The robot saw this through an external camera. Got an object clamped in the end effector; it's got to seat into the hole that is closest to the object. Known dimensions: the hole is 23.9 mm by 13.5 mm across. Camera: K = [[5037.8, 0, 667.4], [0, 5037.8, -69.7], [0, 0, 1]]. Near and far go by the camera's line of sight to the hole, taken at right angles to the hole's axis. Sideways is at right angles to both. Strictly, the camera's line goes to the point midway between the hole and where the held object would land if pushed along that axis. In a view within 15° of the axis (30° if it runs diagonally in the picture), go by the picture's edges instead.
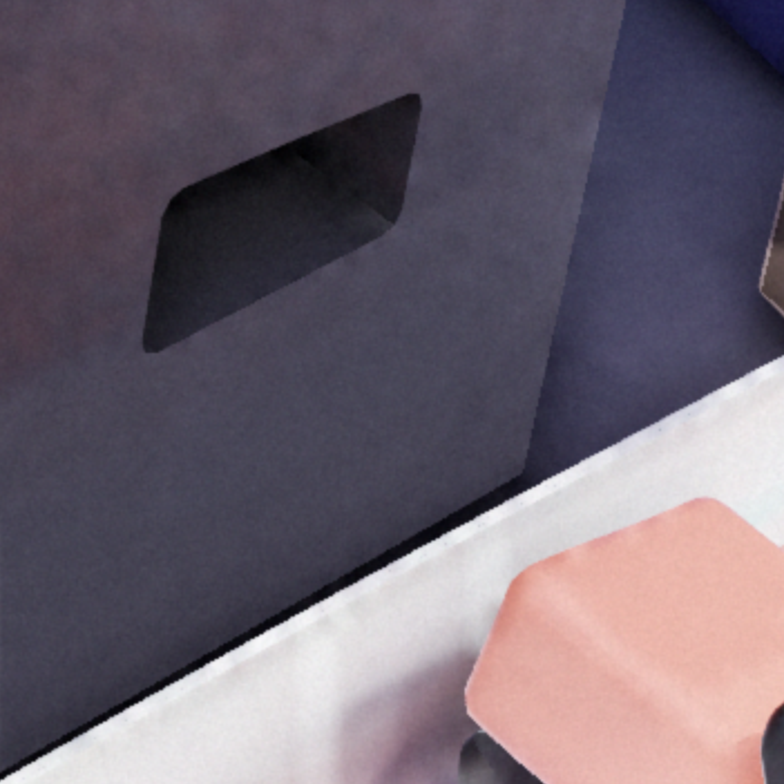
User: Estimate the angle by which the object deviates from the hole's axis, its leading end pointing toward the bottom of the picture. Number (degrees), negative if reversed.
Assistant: -1
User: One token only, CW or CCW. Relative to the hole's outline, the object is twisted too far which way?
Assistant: CW
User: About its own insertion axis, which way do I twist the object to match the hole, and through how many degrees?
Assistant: Counterclockwise, through 11 degrees.
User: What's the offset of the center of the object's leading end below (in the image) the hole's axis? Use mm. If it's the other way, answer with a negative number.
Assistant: 8
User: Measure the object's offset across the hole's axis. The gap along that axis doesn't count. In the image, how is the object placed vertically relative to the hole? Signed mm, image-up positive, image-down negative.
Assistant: -8 mm
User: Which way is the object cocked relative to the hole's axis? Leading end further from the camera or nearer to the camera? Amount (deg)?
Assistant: nearer, 4°
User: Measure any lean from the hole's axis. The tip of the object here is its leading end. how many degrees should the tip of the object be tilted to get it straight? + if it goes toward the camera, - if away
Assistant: -4°
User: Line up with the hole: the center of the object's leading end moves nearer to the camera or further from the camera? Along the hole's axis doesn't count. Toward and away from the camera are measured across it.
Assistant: nearer
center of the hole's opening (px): [285, 213]
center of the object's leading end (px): [583, 587]
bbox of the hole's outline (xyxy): [143, 95, 421, 353]
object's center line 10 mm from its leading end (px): [702, 681]
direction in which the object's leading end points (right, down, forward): [-0.74, -0.52, 0.42]
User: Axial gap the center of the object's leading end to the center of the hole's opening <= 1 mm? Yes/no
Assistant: no
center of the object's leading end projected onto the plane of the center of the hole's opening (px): [241, 329]
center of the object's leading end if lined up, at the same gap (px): [632, 469]
